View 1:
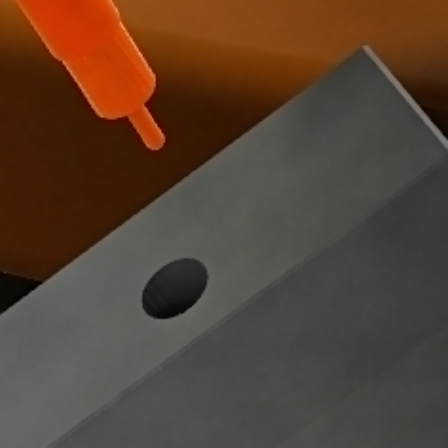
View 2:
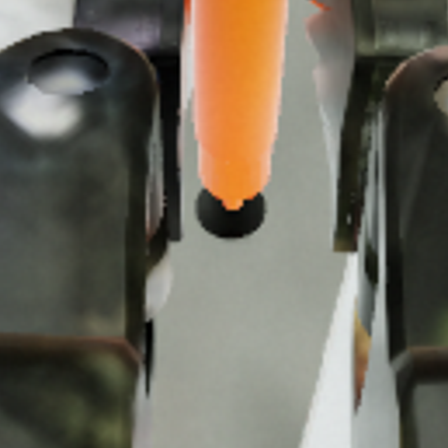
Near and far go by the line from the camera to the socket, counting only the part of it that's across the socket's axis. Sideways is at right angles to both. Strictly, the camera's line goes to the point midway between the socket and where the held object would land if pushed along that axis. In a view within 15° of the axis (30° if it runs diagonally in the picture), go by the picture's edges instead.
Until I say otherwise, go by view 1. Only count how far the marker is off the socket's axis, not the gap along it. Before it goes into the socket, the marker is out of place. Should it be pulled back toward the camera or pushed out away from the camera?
Pulled back

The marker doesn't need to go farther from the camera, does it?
No, it doesn't.

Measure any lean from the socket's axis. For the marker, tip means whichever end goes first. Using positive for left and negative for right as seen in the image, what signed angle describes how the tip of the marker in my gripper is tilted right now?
4.0°

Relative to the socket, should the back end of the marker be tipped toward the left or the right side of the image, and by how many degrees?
Toward the left side, 4.0 degrees

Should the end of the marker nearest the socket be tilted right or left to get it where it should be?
right

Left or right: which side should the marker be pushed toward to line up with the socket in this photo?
left

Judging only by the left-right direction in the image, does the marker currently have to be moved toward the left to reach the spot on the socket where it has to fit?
Yes
